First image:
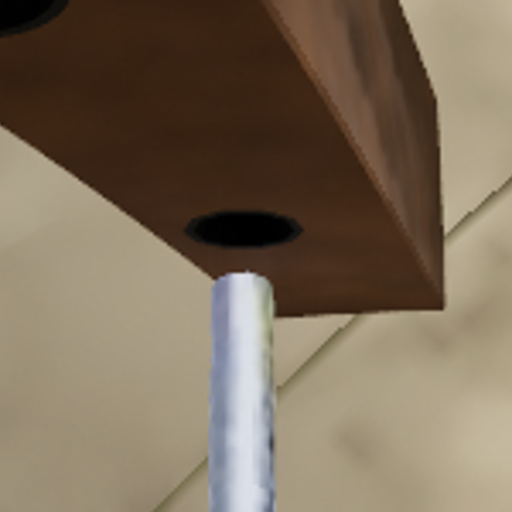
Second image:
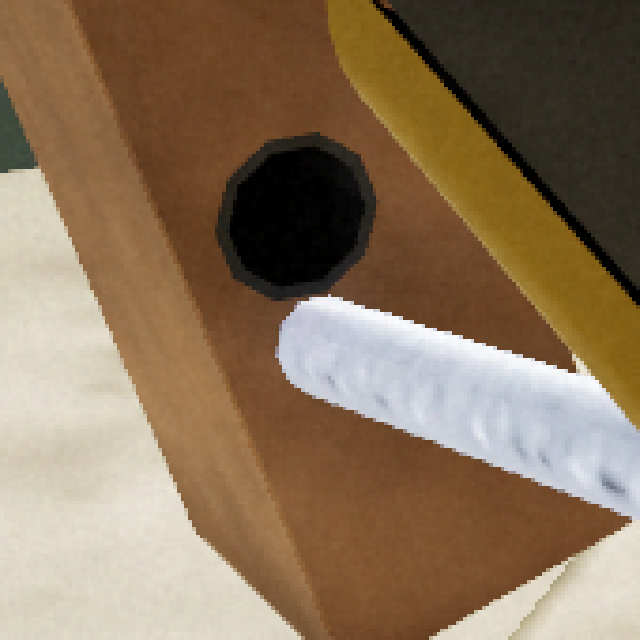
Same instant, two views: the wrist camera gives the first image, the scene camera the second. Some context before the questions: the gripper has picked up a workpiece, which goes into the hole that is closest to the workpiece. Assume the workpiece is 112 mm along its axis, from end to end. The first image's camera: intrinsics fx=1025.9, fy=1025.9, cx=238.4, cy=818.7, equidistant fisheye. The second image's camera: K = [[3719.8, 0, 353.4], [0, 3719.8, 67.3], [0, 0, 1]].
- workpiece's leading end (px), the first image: [242, 284]
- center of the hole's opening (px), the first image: [243, 230]
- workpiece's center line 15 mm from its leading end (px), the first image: [242, 419]
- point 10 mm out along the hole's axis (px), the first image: [243, 329]
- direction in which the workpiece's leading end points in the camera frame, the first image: [0.00, -1.00, -0.03]
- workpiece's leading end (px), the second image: [318, 345]
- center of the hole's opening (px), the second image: [297, 217]
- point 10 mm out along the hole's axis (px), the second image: [360, 263]
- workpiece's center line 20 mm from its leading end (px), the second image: [447, 389]
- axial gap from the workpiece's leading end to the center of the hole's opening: 3.1 mm
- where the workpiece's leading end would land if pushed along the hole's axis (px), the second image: [299, 329]
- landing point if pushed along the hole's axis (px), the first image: [241, 255]

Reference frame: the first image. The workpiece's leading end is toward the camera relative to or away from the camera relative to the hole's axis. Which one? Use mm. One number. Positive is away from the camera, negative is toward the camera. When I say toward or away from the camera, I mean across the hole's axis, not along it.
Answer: 7.6

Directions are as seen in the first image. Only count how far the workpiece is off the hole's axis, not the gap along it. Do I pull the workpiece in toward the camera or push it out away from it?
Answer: Pull it in toward the camera, 7.6 mm.

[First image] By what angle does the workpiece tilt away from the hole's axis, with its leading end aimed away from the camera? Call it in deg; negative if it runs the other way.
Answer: 11

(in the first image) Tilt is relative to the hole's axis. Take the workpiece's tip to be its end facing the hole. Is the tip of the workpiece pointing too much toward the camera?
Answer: No

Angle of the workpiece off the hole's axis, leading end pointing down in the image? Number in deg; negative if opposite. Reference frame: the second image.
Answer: 11

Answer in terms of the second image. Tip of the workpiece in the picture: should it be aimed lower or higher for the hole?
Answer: higher
